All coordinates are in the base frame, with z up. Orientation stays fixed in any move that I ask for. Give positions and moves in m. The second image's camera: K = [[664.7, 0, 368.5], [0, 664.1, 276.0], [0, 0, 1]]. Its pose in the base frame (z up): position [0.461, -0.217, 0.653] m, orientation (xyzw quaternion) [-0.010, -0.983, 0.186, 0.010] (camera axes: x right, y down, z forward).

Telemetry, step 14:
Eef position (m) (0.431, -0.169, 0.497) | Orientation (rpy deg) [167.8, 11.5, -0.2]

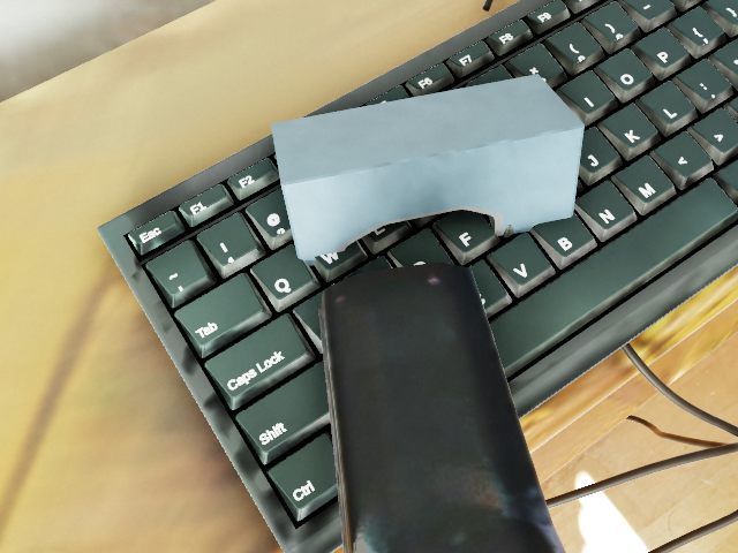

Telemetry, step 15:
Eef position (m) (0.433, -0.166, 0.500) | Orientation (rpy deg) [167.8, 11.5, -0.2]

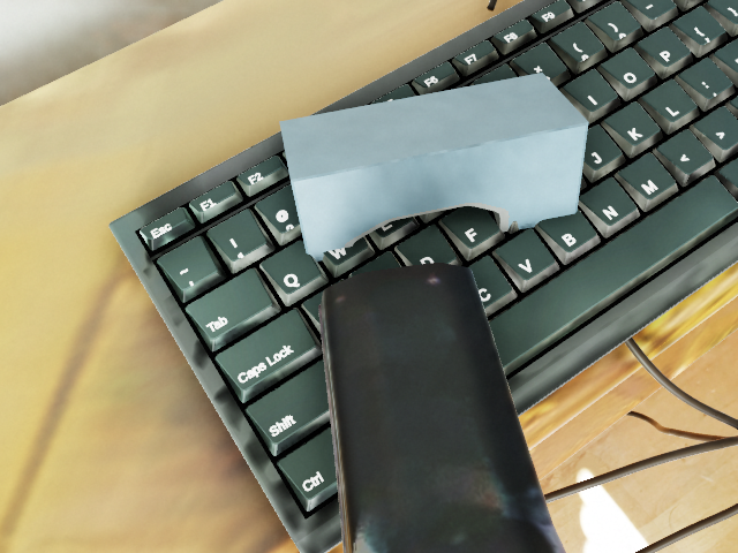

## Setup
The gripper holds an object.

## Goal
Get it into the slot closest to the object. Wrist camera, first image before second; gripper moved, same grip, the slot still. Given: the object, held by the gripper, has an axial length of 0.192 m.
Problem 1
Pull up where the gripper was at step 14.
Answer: (0.431, -0.169, 0.497)
